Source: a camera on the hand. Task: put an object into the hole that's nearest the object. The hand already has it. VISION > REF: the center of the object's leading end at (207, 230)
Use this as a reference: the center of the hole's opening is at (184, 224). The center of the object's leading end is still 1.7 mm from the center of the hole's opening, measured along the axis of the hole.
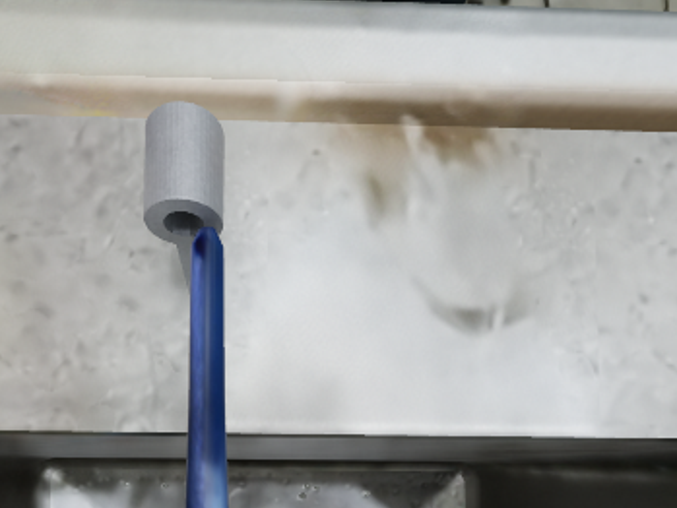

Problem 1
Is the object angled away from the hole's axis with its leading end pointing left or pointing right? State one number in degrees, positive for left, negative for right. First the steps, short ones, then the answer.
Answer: Leading end at (207, 230)
50 mm back along its center line: (207, 399)
If it were straight, that would be at (205, 396)
The difference has a component of 3.2 px right
At about 3.31 px/mm, that's 3.2 / 3.31 = 1.0 mm
Its back end leans asin(1.0 / 50) = 1° that way, so its leading end points left
Answer: 1
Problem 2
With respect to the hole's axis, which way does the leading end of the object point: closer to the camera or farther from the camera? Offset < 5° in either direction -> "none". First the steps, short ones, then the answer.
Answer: If it were straight, the object would be seen about 59° from end-on
It's seen about 72° from end-on
Its back end leans 72 - 59 = 13° farther from the camera, so its leading end points closer to the camera
Answer: Closer
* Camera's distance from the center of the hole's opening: 14.1 cm
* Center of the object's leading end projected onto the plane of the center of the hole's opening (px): (207, 224)
